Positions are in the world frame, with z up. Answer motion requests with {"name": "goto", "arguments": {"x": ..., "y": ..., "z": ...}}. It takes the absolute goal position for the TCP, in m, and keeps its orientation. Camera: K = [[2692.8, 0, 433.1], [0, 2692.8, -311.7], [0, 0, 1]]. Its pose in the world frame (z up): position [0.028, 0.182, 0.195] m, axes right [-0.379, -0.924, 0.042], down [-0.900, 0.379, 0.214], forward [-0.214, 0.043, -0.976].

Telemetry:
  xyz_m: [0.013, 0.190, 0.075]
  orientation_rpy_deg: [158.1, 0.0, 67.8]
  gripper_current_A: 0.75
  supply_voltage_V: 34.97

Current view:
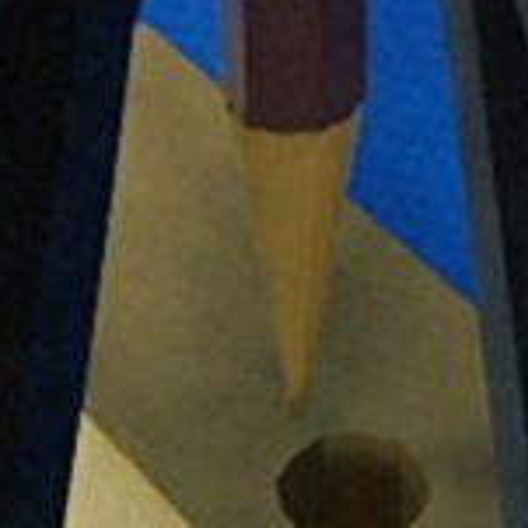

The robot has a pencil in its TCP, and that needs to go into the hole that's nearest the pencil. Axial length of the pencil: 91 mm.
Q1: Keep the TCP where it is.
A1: {"name": "goto", "arguments": {"x": 0.013, "y": 0.190, "z": 0.075}}
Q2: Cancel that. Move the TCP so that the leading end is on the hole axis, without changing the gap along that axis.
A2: {"name": "goto", "arguments": {"x": 0.011, "y": 0.188, "z": 0.077}}
